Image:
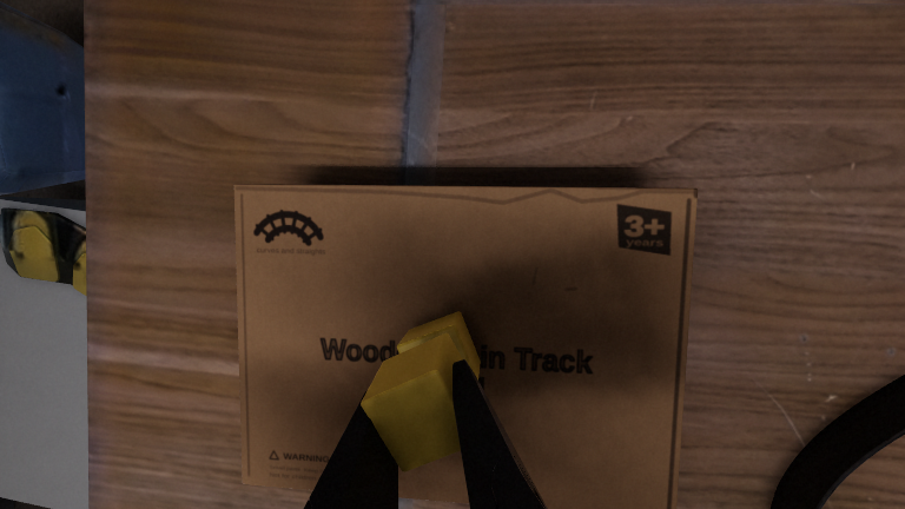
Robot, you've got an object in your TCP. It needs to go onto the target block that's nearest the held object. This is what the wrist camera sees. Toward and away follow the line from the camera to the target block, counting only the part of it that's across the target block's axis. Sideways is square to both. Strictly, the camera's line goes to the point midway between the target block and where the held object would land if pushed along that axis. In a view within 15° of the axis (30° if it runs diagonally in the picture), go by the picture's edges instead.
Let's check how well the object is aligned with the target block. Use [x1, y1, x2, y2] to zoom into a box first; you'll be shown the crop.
[350, 240, 550, 440]
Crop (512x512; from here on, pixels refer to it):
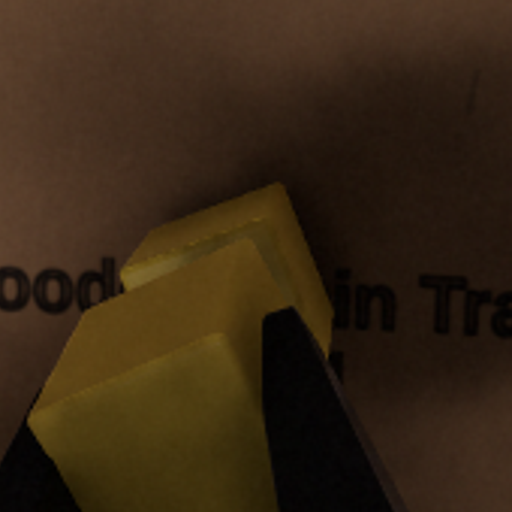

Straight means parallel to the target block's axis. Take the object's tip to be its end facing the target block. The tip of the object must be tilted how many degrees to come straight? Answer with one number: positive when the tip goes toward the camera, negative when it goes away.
-8.6°

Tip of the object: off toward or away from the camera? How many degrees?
Toward, 8.6°

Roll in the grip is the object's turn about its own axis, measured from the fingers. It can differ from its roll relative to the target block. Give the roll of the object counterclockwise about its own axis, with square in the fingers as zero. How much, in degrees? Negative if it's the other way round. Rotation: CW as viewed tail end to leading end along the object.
6.0

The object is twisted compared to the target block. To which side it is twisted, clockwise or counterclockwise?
Counterclockwise

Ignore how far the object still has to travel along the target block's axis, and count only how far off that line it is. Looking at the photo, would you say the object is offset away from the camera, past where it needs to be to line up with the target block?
No
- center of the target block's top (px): (222,320)
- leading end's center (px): (211,352)
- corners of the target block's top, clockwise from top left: (115,271), (268,214), (330,370), (176,423)
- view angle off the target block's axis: 21.1 degrees
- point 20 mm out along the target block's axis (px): (201,371)
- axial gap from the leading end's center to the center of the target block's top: 22.7 mm
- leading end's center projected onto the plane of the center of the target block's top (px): (233,296)
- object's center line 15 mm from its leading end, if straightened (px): (192,399)
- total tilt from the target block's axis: 9.2 degrees
